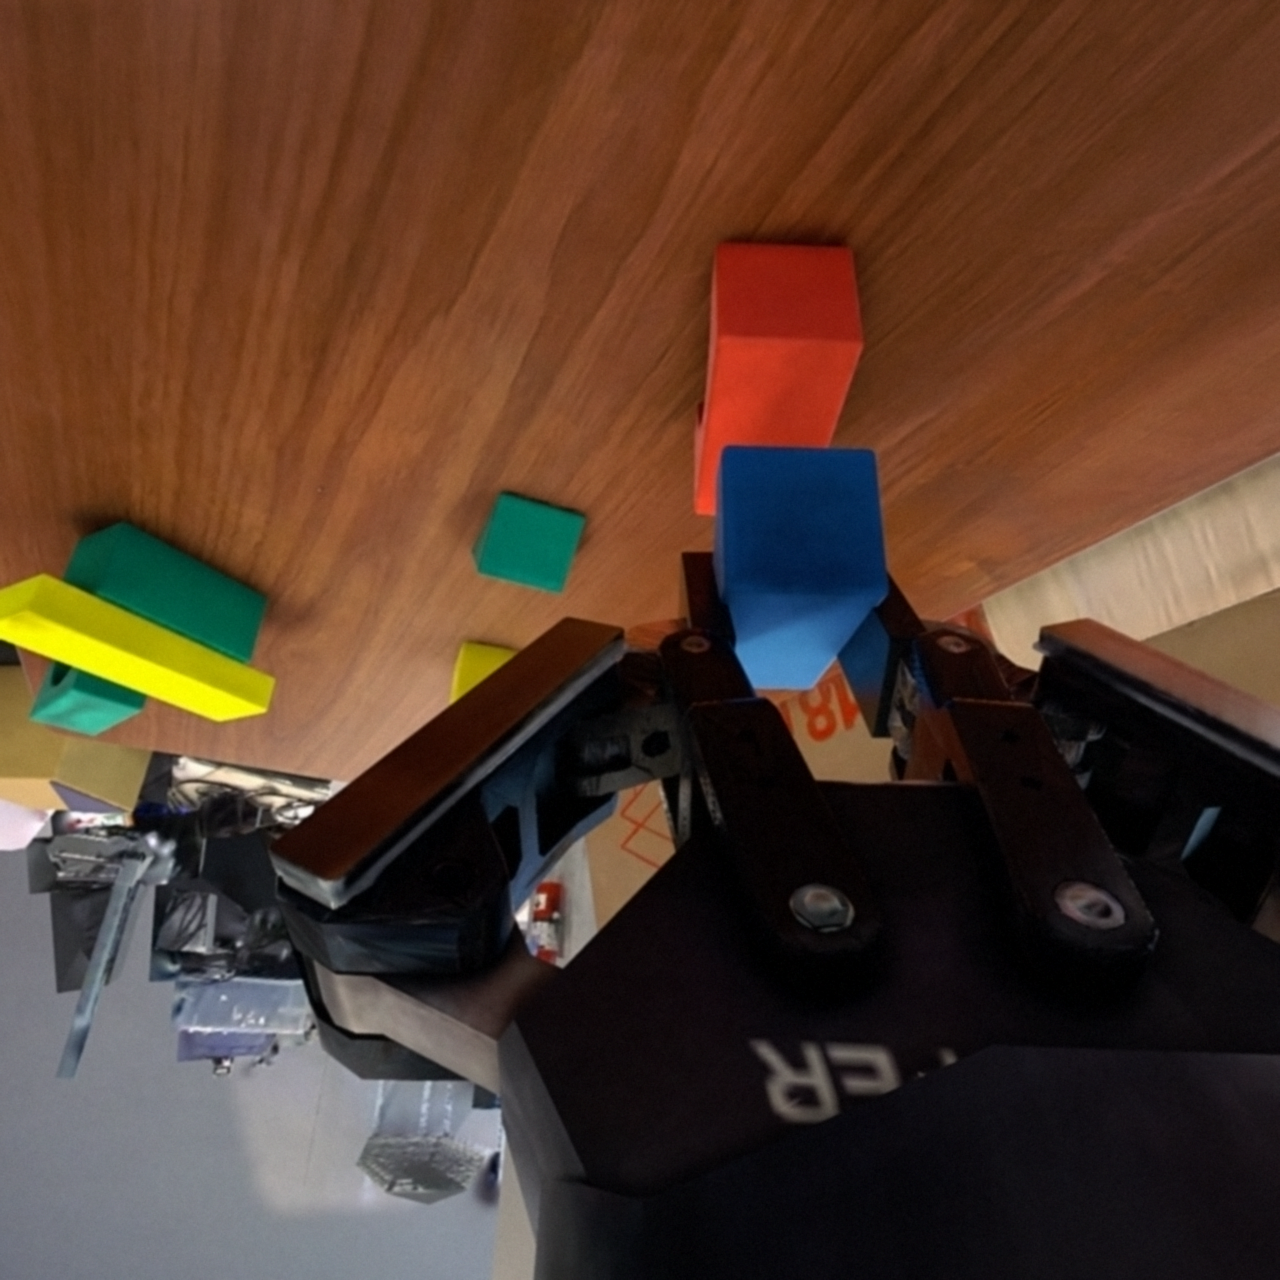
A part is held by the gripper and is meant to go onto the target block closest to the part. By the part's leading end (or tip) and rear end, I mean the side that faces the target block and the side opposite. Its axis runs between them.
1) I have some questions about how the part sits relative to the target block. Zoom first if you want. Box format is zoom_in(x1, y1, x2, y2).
zoom_in(560, 160, 1100, 700)
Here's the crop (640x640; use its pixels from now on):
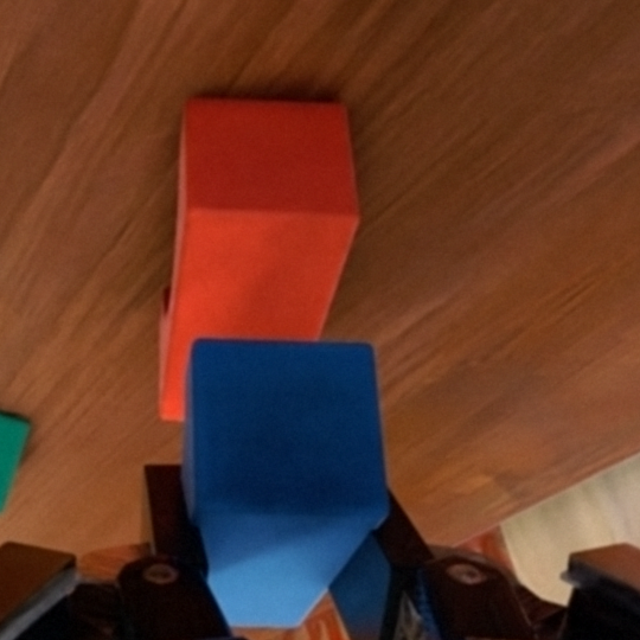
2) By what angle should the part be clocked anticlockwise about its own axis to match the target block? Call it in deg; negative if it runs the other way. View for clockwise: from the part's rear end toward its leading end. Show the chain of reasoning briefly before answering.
Across its leading end, its midline runs from (172, 426) to (326, 431)
Matched to the target block, that would run from (172, 427) to (326, 430)
So it's rolled about 1° clockwise
Answer: +1
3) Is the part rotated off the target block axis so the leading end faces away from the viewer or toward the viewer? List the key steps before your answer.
If it were straight, the part would be seen about 55° from end-on
It's seen about 62° from end-on
Its rear end leans 62 - 55 = 7° away from the viewer, so its leading end points toward the viewer
Answer: toward
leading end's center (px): (249, 429)
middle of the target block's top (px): (245, 335)
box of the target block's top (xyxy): [158, 211, 363, 427]
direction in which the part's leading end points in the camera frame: [0.02, -0.94, 0.34]
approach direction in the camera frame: [0.04, -0.89, 0.45]
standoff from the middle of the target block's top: 22.4 mm
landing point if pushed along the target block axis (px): (245, 334)
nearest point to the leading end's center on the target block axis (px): (250, 429)
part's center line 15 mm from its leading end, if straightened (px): (252, 498)
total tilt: 7°
